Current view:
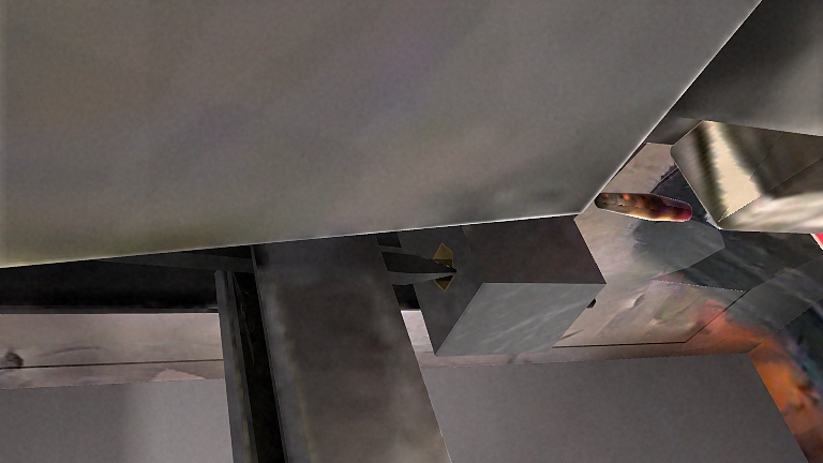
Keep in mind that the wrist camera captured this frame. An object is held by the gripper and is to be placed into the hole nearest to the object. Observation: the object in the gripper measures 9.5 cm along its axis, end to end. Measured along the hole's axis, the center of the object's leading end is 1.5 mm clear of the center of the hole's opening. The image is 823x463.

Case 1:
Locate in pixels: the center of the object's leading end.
(455, 271)
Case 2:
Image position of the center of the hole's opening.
(443, 267)
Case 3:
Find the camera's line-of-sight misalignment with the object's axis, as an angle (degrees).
50°
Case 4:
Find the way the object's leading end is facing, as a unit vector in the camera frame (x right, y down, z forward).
[0.80, 0.11, 0.59]
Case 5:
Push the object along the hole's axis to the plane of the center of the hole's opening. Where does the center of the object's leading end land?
(462, 271)
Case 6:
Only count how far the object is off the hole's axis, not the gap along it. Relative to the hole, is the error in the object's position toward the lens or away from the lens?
Toward the lens
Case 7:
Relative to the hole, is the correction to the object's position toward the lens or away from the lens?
Away from the lens
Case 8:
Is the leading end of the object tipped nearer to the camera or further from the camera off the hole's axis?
further
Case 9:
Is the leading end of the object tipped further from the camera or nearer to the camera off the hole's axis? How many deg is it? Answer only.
further, 12°
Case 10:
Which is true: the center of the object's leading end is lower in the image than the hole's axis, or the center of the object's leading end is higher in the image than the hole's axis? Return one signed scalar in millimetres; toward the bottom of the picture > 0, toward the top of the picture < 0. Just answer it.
0.9
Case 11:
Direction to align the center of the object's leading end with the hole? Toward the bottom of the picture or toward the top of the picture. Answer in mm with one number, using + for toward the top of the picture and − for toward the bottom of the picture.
0.9
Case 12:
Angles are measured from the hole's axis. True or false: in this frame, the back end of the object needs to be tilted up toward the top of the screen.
False
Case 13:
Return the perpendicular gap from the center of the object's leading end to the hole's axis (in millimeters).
9.2 mm
